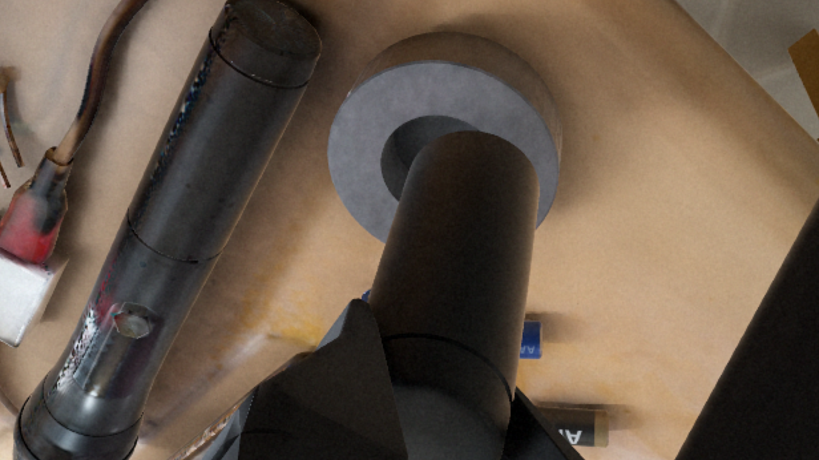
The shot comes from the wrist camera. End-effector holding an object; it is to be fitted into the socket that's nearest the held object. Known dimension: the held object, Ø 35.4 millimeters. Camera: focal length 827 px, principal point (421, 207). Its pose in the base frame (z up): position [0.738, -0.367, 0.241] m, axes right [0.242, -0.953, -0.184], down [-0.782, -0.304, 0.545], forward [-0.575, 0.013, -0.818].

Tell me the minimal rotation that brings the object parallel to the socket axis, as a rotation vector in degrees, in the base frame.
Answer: [-1, 1, 0]

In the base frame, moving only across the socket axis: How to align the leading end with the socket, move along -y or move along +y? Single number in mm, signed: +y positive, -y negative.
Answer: 10.0

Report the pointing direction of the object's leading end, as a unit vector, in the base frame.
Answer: [0.01, 0.02, -1.00]

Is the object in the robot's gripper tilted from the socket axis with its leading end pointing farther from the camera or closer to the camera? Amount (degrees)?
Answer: 1° closer

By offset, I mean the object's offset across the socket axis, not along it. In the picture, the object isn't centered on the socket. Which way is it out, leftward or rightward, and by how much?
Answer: Rightward, 10.5 mm

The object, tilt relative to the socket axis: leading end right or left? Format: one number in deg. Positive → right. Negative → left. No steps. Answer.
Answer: -1

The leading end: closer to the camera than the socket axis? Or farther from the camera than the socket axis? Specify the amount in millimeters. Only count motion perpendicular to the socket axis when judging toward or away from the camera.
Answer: 17.0 mm closer

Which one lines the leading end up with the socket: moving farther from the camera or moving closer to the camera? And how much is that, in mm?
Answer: 17.0 mm farther
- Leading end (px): (473, 187)
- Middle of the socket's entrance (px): (440, 170)
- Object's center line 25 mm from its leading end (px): (461, 242)
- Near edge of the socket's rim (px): (454, 117)
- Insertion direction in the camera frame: [0.18, -0.54, 0.82]
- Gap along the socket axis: 30.7 mm
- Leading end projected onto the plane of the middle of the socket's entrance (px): (486, 133)
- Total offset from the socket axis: 20.0 mm
